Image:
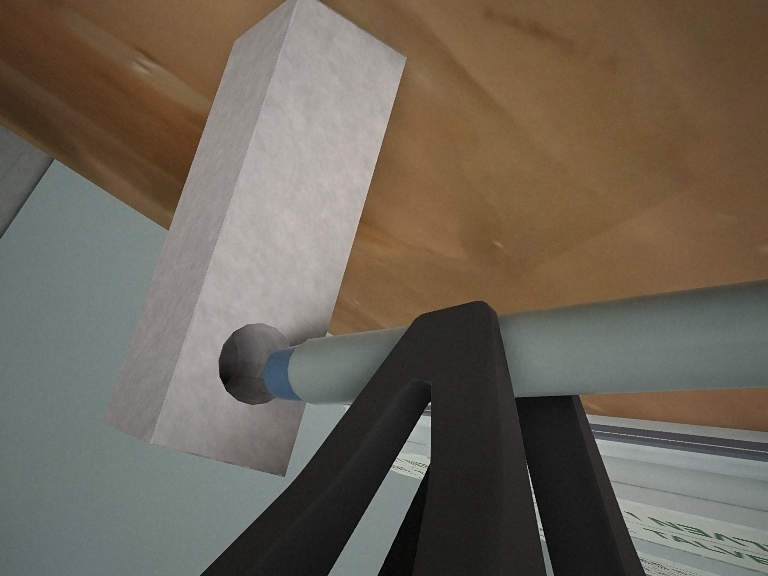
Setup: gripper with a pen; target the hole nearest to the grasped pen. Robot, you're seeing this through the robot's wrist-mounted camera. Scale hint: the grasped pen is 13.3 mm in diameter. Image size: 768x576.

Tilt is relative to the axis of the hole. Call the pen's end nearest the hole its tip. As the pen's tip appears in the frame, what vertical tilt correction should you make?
Tip tilted up

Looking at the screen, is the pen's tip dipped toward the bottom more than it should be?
Yes

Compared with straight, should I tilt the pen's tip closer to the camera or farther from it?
Farther from the camera.

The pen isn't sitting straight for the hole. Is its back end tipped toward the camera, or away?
Away

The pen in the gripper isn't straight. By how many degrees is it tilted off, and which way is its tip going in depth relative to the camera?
10°, tip toward the camera

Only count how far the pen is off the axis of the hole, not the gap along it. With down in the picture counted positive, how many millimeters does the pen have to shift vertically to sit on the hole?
-1.5 mm

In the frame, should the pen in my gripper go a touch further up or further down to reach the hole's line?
up

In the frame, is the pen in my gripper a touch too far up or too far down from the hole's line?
down

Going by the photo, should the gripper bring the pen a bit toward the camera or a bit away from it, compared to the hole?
A bit toward the camera, 2.4 mm.

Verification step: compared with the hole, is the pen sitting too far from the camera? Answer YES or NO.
YES

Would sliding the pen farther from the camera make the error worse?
Yes
